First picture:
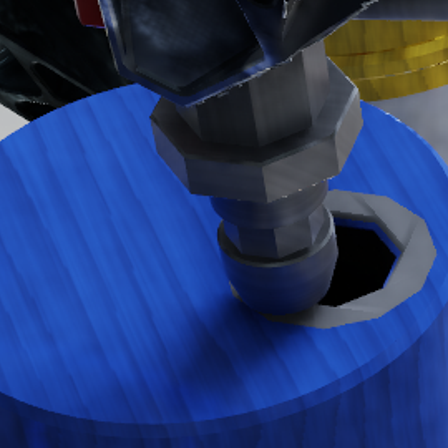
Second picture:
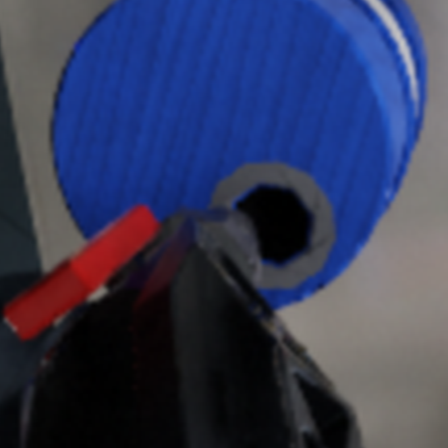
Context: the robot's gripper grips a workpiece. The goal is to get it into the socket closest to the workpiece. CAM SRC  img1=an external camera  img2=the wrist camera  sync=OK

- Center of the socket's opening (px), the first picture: (330, 257)
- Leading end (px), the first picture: (284, 286)
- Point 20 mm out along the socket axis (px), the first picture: (310, 104)
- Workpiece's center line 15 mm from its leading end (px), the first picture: (265, 172)
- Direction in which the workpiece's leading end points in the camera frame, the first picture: [0.05, 0.69, 0.73]
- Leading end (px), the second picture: (229, 235)
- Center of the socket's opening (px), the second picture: (270, 226)
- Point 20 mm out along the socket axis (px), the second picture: (244, 262)
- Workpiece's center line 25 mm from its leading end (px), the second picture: (189, 281)
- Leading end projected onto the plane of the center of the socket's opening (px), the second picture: (230, 233)
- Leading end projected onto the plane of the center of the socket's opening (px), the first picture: (285, 293)
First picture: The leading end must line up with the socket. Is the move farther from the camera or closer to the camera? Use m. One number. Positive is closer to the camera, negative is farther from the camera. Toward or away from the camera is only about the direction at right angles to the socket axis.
-0.0049
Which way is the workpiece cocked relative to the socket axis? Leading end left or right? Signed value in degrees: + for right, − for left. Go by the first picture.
1
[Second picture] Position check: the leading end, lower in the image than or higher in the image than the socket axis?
Lower
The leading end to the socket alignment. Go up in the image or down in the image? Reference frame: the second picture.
Up
